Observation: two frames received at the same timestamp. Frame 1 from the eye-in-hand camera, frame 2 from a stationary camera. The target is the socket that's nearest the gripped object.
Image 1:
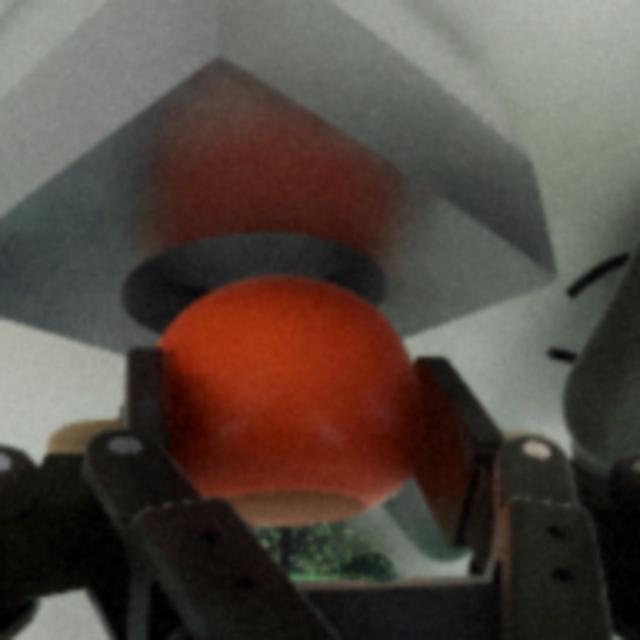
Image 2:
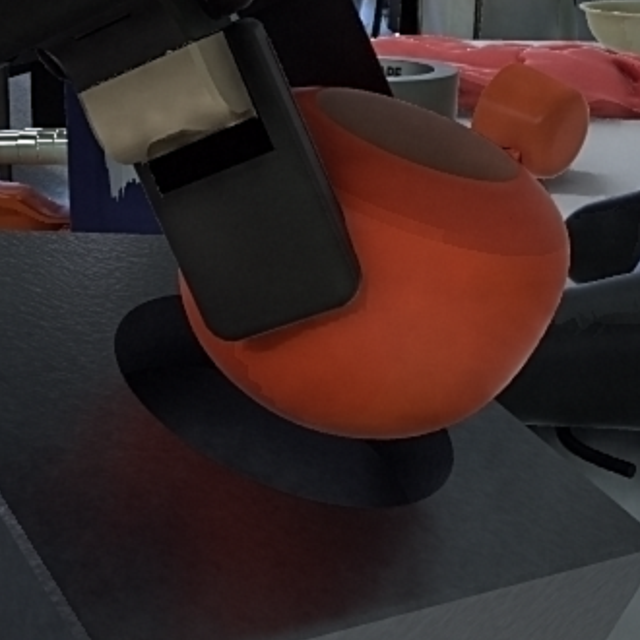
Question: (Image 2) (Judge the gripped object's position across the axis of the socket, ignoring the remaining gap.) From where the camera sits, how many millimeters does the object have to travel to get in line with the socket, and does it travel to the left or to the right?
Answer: 3 mm, to the left

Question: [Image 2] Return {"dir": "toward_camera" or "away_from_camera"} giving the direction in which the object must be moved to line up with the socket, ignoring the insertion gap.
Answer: {"dir": "toward_camera"}
